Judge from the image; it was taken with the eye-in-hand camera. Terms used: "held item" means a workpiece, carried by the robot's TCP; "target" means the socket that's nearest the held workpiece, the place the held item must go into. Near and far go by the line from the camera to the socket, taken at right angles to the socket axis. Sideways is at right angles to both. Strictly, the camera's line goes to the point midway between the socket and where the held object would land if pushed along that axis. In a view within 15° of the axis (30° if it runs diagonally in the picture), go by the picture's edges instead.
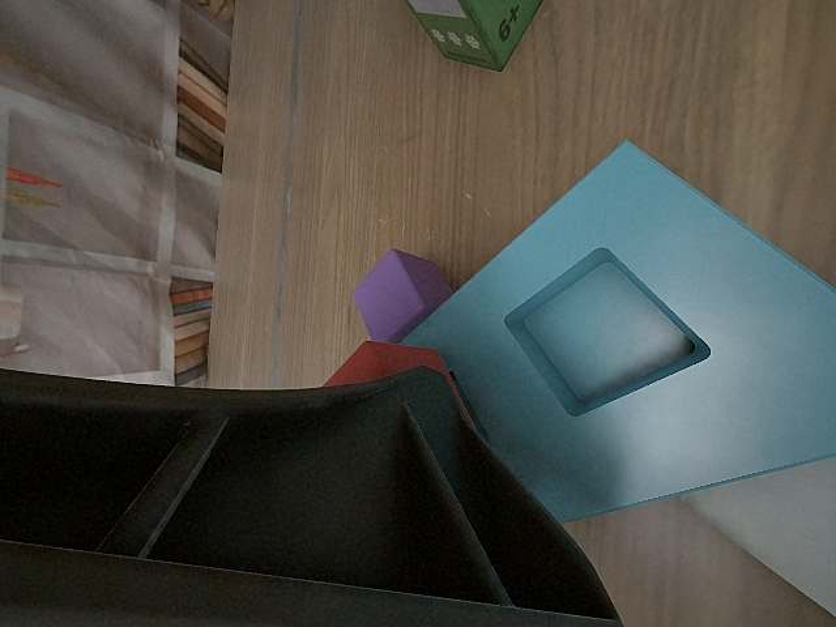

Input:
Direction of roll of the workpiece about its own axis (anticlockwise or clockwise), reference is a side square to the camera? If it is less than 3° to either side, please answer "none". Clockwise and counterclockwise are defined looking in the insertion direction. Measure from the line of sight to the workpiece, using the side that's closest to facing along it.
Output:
anticlockwise

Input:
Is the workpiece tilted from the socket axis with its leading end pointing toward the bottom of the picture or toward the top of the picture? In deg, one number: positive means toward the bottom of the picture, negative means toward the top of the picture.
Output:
8

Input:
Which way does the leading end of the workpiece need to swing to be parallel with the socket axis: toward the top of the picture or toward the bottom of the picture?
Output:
up

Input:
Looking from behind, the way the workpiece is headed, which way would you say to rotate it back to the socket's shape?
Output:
Clockwise.

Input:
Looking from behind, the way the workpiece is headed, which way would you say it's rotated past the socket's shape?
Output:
Counterclockwise.

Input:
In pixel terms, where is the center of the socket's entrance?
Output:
(437, 422)

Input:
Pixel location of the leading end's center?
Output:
(426, 410)

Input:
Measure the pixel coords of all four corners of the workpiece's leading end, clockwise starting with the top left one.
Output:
(386, 391), (437, 347), (482, 436), (414, 475)

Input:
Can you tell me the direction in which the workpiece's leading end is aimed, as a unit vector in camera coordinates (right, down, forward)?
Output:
[0.68, 0.17, 0.72]

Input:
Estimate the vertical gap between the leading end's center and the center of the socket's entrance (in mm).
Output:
6.4 mm

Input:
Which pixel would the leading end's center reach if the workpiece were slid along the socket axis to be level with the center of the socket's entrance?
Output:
(434, 407)

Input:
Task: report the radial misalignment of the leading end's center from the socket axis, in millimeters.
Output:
6.9 mm
